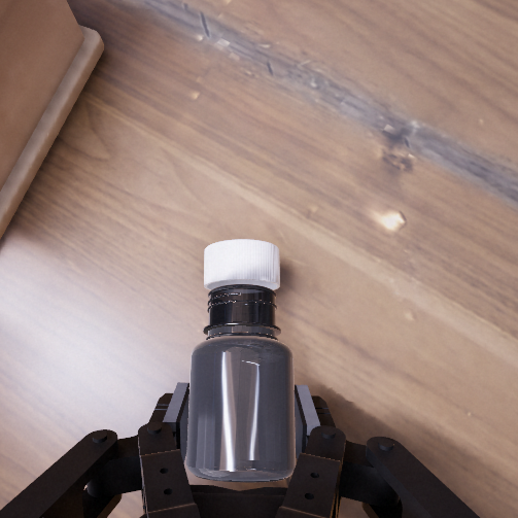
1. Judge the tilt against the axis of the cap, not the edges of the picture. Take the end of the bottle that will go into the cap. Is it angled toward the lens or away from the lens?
Away from the lens
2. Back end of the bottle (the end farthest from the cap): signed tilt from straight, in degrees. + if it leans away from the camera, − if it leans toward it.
-6°
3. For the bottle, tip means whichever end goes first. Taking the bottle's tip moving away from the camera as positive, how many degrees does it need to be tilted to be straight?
-6°
